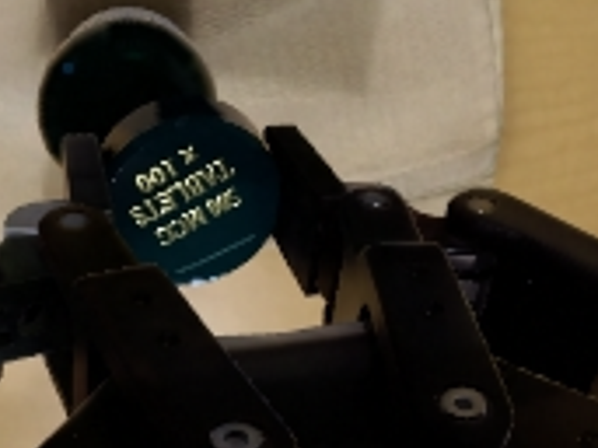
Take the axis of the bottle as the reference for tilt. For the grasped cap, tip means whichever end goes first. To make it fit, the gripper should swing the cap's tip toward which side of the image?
Right
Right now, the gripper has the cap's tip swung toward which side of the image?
Left
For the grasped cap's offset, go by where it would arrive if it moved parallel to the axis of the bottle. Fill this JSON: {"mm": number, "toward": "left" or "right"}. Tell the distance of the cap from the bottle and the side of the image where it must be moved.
{"mm": 12.1, "toward": "left"}
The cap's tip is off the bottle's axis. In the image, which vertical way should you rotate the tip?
Down
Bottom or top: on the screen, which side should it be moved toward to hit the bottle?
top
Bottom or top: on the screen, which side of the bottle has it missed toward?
bottom
